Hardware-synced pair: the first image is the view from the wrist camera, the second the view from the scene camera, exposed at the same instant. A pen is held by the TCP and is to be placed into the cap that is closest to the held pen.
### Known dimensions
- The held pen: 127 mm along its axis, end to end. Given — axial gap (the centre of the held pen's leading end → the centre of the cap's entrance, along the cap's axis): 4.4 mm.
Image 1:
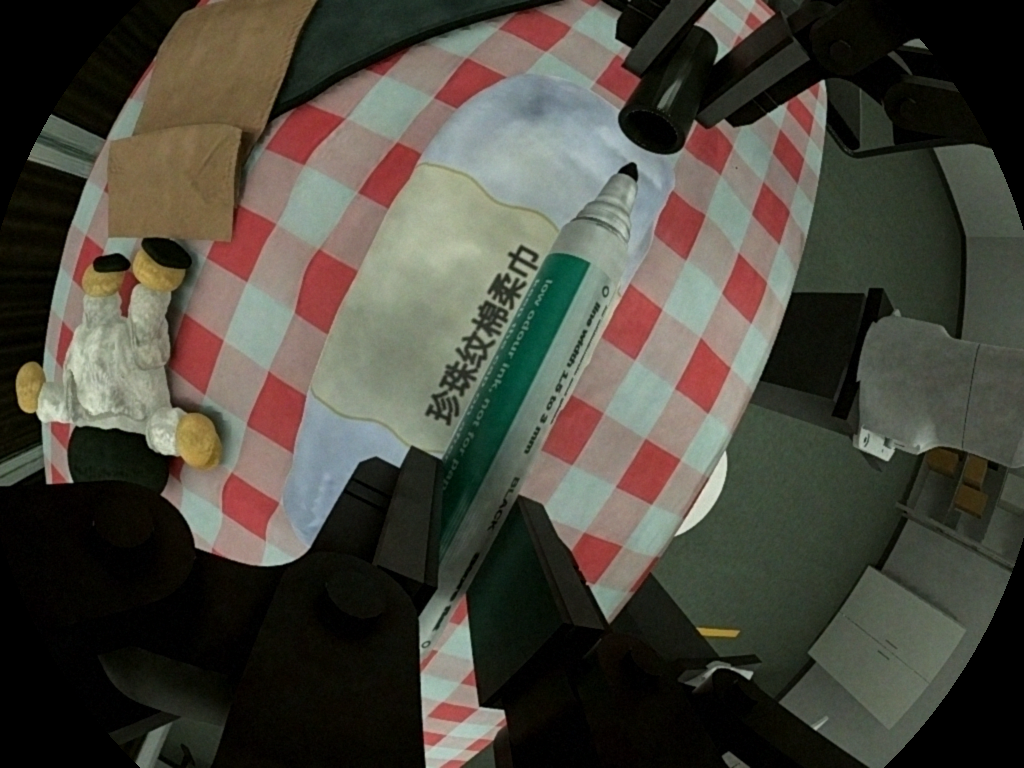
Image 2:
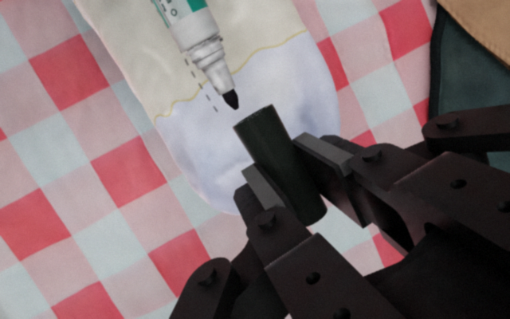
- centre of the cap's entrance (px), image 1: (650, 131)
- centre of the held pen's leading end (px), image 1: (633, 164)
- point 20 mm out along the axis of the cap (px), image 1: (618, 194)
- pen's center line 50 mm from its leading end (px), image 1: (549, 338)
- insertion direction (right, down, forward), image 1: [0.46, -0.88, -0.08]
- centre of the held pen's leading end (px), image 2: (236, 109)
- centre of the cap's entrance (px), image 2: (251, 115)
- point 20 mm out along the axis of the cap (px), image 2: (222, 64)
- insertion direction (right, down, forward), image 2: [0.51, 0.85, 0.15]
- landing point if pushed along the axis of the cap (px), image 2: (242, 119)
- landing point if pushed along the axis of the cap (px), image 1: (639, 152)
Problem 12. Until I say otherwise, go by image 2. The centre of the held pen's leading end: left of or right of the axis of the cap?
left
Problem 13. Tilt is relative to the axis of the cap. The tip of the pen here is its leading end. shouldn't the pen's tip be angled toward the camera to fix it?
yes
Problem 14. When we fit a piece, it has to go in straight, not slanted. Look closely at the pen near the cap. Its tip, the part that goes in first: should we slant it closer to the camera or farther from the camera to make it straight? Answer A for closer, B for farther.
A
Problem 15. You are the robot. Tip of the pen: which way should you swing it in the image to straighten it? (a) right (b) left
a
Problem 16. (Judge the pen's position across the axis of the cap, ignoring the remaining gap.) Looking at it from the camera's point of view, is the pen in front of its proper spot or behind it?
behind
